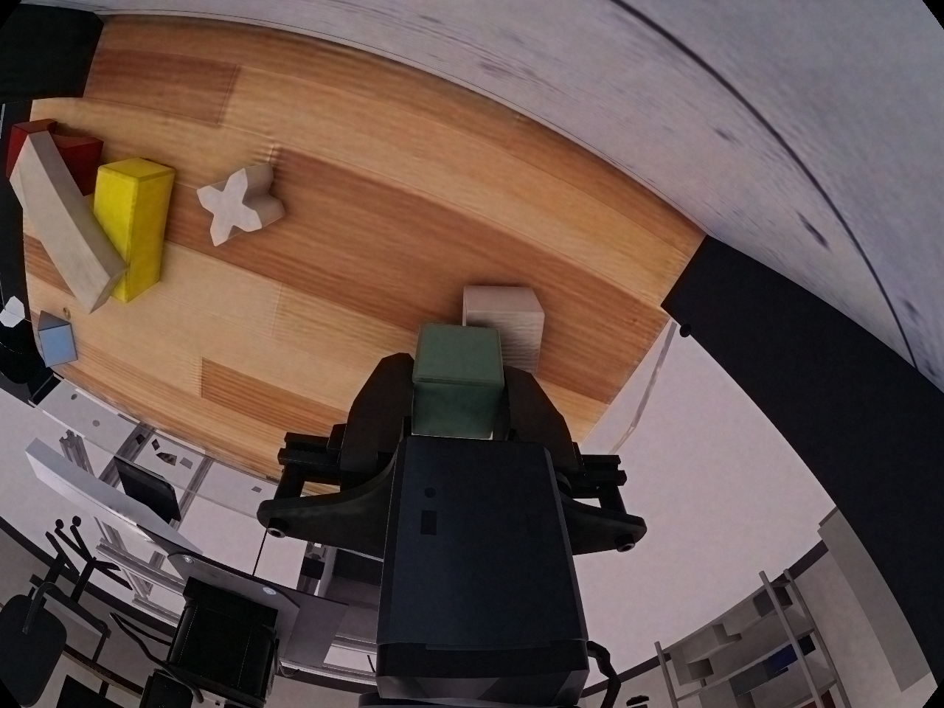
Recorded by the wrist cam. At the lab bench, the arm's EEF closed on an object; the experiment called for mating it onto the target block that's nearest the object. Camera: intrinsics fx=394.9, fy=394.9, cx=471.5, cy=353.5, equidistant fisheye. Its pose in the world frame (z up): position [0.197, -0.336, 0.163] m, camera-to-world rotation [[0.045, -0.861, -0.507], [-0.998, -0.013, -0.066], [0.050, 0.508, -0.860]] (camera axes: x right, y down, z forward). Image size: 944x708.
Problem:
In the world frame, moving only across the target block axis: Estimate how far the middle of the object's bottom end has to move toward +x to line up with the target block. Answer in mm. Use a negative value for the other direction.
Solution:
2.1

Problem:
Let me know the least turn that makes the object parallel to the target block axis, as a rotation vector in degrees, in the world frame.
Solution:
[1, 11, 0]

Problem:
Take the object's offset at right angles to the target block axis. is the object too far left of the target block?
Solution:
yes

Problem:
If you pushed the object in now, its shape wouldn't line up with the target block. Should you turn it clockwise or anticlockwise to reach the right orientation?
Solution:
Turn it anticlockwise.

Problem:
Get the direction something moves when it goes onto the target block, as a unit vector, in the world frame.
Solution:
[0.00, 0.00, -1.00]

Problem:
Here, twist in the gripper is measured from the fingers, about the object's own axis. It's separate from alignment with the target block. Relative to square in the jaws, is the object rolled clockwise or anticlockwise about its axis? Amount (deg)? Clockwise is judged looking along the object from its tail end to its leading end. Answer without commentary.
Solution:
anticlockwise, 1°

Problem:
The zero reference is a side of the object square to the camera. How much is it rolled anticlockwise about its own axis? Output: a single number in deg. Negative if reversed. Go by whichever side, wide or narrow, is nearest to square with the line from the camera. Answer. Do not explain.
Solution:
-4

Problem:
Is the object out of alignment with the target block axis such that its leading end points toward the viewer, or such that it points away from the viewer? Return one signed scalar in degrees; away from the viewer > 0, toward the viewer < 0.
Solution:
-11

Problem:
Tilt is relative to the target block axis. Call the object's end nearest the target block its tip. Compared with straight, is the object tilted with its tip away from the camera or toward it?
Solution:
It's tilted with its tip toward the camera.

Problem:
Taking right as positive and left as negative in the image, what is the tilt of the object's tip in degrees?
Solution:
3°

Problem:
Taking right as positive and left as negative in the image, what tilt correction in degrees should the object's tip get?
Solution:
-3°

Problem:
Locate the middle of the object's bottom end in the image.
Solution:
(456, 354)

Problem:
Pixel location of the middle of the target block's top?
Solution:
(503, 346)

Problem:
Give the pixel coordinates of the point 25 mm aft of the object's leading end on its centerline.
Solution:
(455, 403)

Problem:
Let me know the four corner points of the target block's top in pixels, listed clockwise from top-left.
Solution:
(466, 311), (546, 313), (536, 378), (463, 377)

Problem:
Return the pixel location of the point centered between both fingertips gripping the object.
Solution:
(454, 382)

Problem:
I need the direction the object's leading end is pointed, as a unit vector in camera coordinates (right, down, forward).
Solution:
[-0.02, -0.67, 0.75]

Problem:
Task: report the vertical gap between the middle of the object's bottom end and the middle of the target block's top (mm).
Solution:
3.1 mm

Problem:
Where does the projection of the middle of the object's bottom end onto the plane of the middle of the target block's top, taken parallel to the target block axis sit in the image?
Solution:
(456, 350)

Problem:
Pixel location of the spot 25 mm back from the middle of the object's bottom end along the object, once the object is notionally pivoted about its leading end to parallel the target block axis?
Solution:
(457, 393)

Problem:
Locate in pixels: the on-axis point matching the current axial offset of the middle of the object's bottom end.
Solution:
(504, 350)
